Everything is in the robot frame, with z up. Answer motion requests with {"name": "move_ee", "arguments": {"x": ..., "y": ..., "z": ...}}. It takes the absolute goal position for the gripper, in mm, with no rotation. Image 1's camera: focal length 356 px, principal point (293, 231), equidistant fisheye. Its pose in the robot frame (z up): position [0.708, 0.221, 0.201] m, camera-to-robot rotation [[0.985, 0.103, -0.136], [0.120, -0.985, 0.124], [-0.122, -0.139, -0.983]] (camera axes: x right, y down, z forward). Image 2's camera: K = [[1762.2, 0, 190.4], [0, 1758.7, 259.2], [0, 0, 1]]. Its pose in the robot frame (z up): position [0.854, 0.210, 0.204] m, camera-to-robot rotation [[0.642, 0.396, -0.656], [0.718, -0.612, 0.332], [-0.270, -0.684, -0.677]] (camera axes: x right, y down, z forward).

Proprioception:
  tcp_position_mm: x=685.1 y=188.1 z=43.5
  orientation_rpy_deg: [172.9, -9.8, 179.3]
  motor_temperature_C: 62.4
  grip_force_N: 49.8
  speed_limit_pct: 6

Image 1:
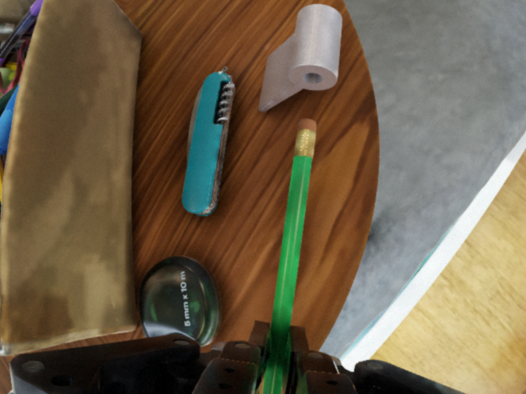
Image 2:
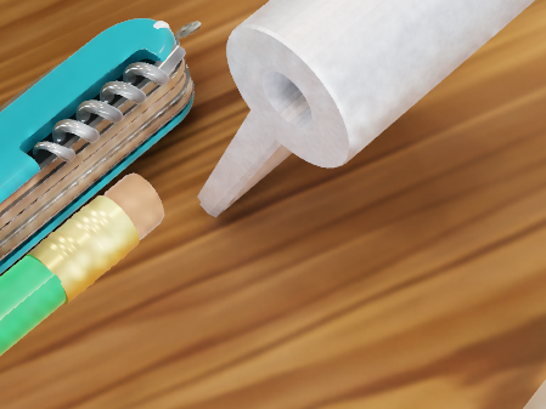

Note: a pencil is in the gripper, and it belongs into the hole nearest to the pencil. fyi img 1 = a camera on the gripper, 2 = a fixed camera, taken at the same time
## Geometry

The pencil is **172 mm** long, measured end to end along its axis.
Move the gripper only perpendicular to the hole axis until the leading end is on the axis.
{"name": "move_ee", "arguments": {"x": 684.3, "y": 188.1, "z": 39.9}}
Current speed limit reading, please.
6%
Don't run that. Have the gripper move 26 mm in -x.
{"name": "move_ee", "arguments": {"x": 659.1, "y": 188.1, "z": 43.5}}
